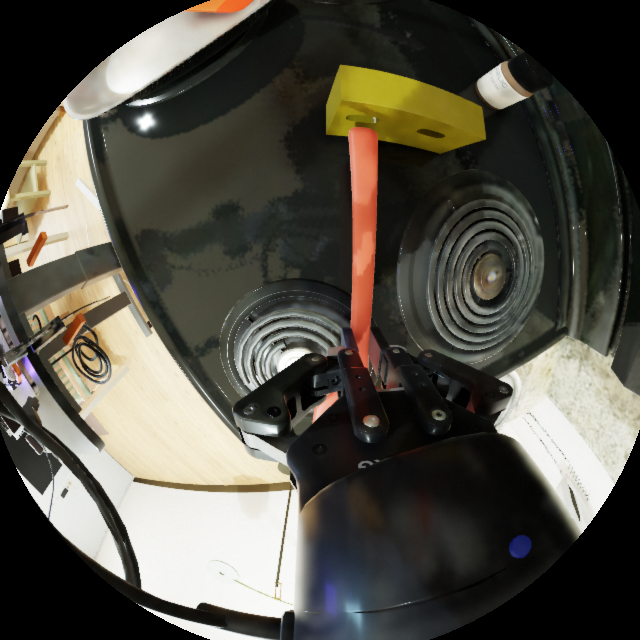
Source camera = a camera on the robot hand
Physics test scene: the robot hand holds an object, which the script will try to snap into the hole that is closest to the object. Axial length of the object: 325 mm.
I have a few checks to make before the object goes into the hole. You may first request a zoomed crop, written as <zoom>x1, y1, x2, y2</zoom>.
<zoom>300, 90, 440, 230</zoom>
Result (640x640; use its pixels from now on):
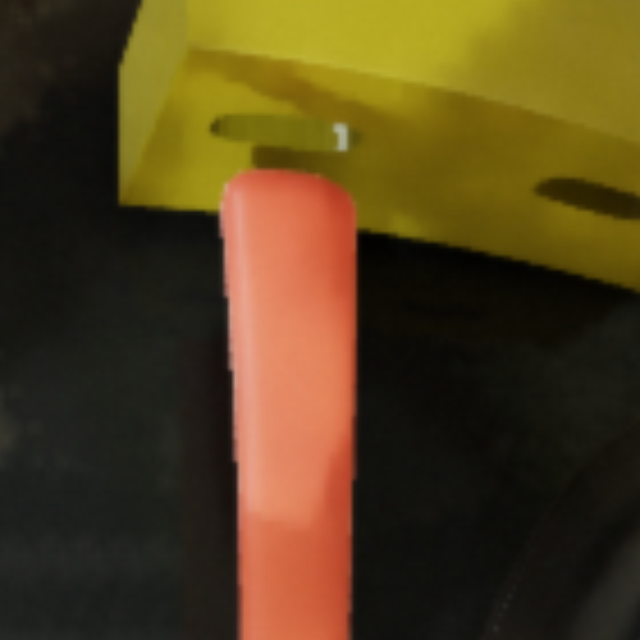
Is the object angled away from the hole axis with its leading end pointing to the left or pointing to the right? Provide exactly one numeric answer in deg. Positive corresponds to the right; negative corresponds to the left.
-1
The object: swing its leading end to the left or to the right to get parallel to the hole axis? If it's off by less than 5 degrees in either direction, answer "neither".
neither
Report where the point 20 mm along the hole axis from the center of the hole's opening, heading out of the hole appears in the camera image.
(290, 242)
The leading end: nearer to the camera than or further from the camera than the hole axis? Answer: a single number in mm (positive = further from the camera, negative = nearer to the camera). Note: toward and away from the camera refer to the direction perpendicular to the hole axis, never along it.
-2
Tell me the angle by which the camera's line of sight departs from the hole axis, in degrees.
64 degrees
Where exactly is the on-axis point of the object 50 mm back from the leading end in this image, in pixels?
(294, 477)
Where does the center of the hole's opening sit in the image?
(287, 132)
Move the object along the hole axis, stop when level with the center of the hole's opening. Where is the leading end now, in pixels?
(285, 126)
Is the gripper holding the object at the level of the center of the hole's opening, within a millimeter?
no
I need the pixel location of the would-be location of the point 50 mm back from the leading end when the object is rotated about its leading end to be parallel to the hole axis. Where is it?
(290, 480)
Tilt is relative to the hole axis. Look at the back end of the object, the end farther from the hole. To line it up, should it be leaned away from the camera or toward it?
Away
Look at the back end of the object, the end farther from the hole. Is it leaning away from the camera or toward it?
Toward it
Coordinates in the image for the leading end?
(287, 176)
